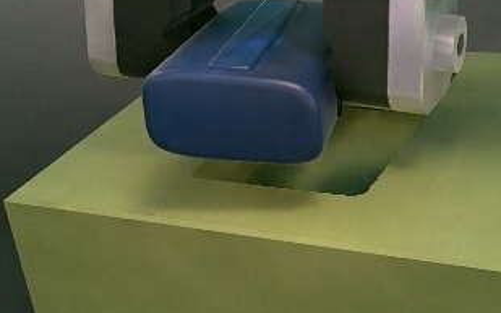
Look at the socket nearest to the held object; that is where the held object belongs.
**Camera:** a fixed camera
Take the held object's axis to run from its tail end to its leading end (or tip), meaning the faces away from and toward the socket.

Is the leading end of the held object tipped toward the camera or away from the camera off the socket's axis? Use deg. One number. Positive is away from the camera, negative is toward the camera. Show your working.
Leading end at [266, 112]
10 mm back along its center line: [264, 49]
If it were straight, that would be at [254, 51]
The difference has a component of 0.6 px away from the camera
At about 2.47 px/mm, that's 0.6 / 2.47 = 0.2 mm
Its tail end leans asin(0.2 / 10) = 1° that way, so its leading end points toward the camera
=> -1
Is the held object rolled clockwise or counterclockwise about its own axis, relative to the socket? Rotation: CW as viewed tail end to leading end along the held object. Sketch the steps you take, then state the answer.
Across its leading end, its midline runs from [192, 107] to [341, 118]
Matched to the socket, that would run from [201, 100] to [334, 125]
So it's rolled about 15° counterclockwise
=> Counterclockwise
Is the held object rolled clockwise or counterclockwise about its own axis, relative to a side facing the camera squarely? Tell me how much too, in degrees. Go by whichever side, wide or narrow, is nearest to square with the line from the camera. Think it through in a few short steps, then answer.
Across its leading end, its midline runs from [192, 107] to [341, 118]
Square to the camera, that would run from [189, 114] to [342, 110]
So it's rolled about 14° clockwise
=> Clockwise, 14°
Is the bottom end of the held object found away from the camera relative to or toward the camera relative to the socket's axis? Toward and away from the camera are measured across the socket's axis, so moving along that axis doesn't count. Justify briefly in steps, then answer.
Leading end at [266, 112], socket at [334, 122]
Gap along the axis ≈ 6.7 mm
Pushed straight in, it lands at [273, 152]
Its miss has a component of 19.6 px toward the camera
Scale that way ≈ 2.8 px/mm
Offset = 19.6 / 2.8 = 7.0 mm
=> Toward
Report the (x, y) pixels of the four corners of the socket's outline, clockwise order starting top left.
[187, 177], [312, 63], [467, 72], [361, 197]
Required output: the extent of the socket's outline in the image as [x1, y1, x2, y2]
[187, 63, 467, 197]
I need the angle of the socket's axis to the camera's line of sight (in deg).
65°
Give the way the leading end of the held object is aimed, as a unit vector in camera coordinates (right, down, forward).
[0.02, 0.93, 0.36]
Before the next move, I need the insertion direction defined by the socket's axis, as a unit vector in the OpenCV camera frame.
[0.16, 0.91, 0.38]
